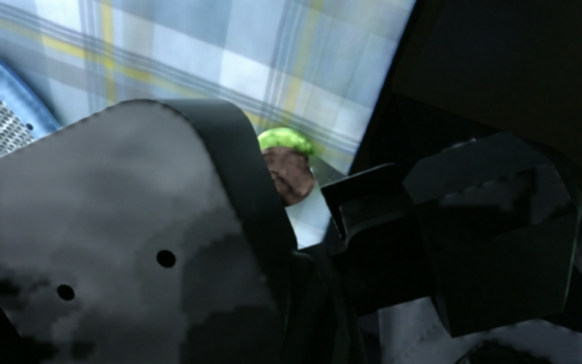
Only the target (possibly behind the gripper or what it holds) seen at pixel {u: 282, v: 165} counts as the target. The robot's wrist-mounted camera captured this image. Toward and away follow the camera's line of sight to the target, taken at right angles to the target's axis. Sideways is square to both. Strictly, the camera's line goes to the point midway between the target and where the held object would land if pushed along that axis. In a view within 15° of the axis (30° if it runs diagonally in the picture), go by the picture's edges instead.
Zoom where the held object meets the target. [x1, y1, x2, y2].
[210, 90, 340, 220]
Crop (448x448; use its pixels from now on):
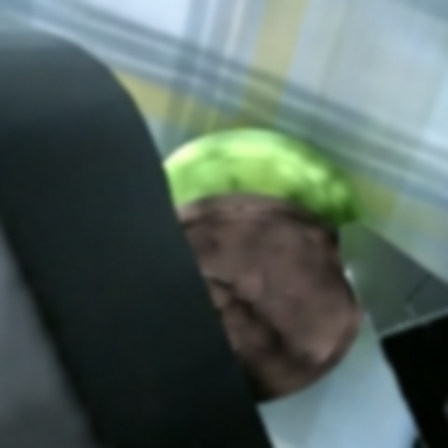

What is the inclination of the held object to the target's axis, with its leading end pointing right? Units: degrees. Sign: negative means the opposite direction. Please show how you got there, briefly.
Leading end at (238, 295)
10 mm back along its center line: (237, 326)
If it were straight, that would be at (225, 324)
The difference has a component of 11.1 px right
At about 5.98 px/mm, that's 11.1 / 5.98 = 1.9 mm
Its rear end leans asin(1.9 / 10) = 11° that way, so its leading end points left
Final answer: -11

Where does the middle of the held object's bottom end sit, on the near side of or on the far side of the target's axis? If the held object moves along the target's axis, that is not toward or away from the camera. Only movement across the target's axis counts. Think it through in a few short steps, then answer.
Leading end at (238, 295), target at (250, 258)
Gap along the axis ≈ 6.2 mm
Pushed straight on, it lands at (245, 278)
Its miss has a component of 19.4 px to the far side
Scale that way ≈ 4.8 px/mm
Offset = 19.4 / 4.8 = 4.0 mm
Final answer: Far side

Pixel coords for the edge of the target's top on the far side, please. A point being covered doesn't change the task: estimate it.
(209, 351)

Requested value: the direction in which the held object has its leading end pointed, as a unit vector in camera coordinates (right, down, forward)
[-0.01, -0.53, 0.85]

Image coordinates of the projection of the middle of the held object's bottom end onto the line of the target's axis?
(242, 275)
